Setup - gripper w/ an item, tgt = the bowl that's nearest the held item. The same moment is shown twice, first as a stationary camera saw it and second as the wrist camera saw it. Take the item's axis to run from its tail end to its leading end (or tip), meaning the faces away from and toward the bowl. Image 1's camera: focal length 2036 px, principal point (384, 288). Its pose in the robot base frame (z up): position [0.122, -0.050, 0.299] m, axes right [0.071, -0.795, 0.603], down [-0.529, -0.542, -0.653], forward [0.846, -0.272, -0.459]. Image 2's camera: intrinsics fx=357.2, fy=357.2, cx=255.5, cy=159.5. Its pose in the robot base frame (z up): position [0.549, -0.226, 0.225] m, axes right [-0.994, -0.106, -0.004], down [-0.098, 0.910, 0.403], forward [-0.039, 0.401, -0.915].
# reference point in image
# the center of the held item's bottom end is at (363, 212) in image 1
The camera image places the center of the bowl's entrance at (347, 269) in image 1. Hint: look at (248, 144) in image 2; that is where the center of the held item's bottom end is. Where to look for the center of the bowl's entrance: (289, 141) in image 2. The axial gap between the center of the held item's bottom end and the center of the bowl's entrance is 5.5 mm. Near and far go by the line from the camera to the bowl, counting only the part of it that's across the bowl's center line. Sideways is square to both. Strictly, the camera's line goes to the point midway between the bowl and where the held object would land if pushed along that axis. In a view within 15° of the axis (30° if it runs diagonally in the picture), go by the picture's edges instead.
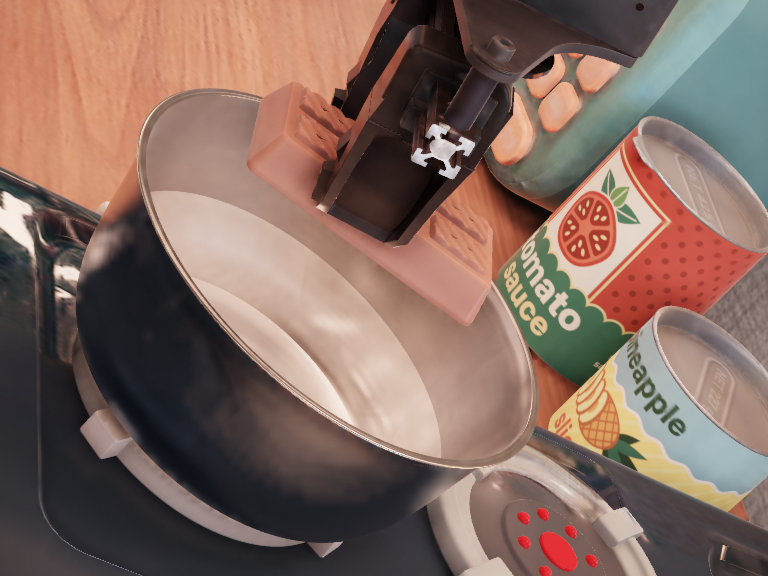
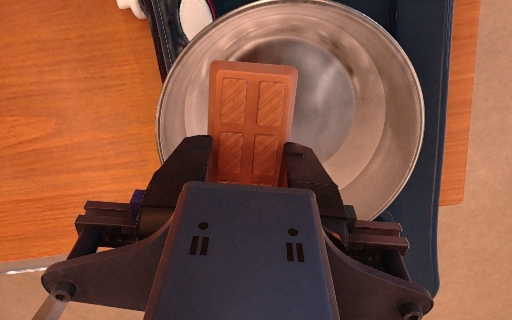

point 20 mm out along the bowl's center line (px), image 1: (399, 212)
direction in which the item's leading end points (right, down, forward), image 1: [-0.64, 0.63, 0.45]
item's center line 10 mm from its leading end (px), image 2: (247, 152)
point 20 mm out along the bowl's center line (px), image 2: (293, 159)
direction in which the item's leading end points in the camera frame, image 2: [-0.01, -0.36, 0.93]
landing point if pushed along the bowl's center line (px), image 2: (248, 139)
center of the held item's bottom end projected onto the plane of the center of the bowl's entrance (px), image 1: (349, 228)
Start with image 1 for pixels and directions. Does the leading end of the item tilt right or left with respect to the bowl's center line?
left
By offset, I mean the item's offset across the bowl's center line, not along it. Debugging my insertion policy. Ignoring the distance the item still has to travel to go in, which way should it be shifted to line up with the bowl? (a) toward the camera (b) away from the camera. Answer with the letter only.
a
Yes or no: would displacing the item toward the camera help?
Yes
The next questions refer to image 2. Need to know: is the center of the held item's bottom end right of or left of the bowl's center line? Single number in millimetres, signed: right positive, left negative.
-17.8
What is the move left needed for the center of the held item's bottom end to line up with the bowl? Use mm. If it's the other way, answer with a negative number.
-17.8
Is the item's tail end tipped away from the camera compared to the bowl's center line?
no
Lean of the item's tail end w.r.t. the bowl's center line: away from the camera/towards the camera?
towards
